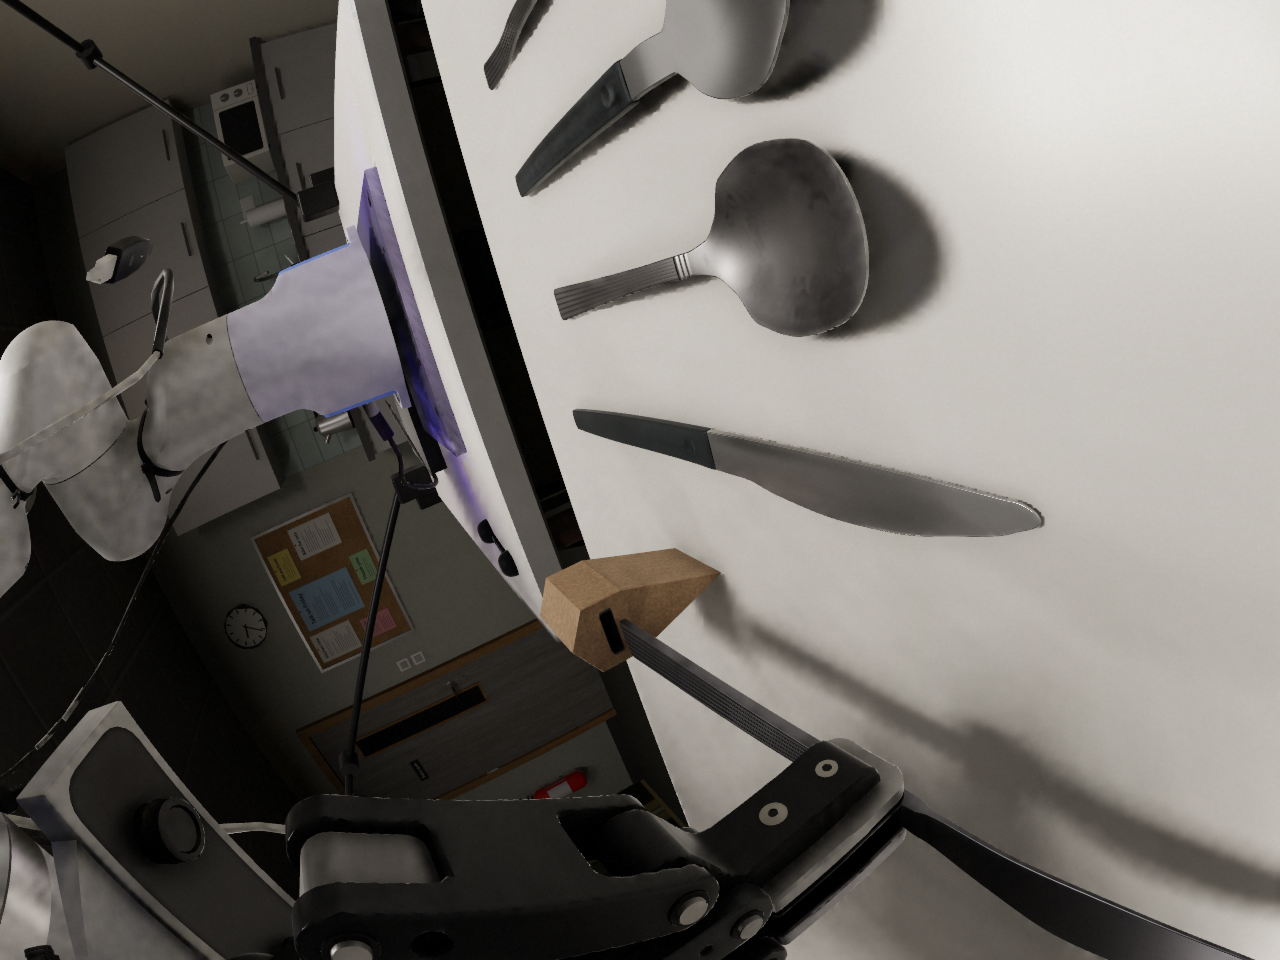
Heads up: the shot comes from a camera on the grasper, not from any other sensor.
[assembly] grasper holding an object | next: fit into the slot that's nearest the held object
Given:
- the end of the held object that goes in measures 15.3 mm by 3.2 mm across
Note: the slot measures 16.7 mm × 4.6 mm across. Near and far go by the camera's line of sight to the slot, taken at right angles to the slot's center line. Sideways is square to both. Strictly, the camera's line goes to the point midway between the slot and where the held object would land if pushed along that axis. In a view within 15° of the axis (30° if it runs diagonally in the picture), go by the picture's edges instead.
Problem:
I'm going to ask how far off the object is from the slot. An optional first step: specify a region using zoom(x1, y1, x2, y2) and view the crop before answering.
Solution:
zoom(570, 570, 760, 760)
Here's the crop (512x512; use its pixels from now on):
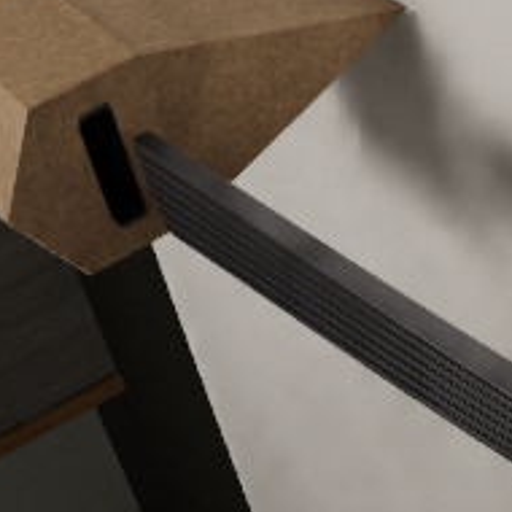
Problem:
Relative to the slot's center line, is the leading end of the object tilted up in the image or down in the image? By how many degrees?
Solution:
4° down
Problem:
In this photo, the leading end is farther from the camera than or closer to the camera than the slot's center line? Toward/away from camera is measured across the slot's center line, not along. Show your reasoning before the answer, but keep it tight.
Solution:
Leading end at [154, 180], slot at [112, 168]
Gap along the axis ≈ 3.9 mm
Pushed straight in, it lands at [140, 168]
Its miss has a component of 21.1 px farther from the camera
Scale that way ≈ 6.4 px/mm
Offset = 21.1 / 6.4 = 3.3 mm
Final answer: farther
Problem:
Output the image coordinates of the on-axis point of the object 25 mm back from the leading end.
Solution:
[264, 254]
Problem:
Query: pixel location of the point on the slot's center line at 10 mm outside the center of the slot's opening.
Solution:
[147, 199]
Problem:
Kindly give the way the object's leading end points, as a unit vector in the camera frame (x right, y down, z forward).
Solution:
[-0.51, -0.13, 0.85]
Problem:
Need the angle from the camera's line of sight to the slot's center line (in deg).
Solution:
35
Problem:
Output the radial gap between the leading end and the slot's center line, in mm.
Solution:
4.1
